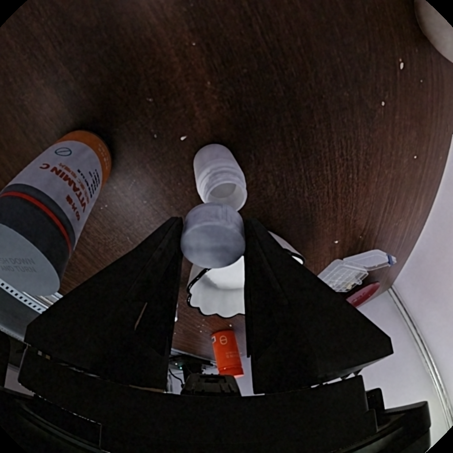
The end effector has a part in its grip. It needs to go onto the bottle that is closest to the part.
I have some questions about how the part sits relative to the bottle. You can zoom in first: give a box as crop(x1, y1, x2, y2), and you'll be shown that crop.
crop(160, 130, 300, 270)
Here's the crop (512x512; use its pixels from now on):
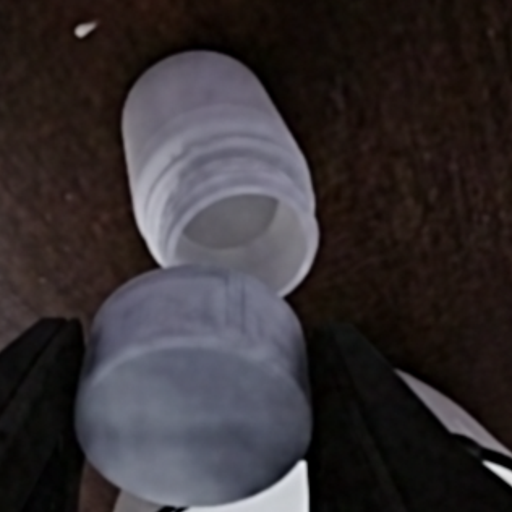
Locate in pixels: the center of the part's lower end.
(196, 356)
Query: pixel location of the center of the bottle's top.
(242, 253)
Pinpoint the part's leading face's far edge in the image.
(220, 432)
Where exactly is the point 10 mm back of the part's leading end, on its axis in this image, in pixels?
(193, 405)
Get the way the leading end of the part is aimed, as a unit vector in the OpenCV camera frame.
[-0.01, -0.62, 0.78]
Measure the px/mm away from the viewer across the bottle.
5.0
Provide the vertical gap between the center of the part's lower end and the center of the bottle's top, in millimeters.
24.4
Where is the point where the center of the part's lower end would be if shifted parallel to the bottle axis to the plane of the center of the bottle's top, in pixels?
(174, 254)
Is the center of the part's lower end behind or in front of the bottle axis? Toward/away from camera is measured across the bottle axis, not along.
In front
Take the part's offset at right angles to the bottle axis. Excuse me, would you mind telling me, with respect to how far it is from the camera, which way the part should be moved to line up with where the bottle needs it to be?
Farther from the camera
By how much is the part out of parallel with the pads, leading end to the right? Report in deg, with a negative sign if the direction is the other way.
-0.1
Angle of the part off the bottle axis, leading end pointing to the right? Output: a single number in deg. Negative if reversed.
9.4
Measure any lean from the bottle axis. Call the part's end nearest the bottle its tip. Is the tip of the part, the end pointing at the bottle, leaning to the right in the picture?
Yes
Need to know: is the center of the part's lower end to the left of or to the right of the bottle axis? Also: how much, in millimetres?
10.7 mm left
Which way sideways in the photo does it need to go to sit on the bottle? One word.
right
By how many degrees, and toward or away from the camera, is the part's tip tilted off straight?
5.8 degrees, away from the camera.
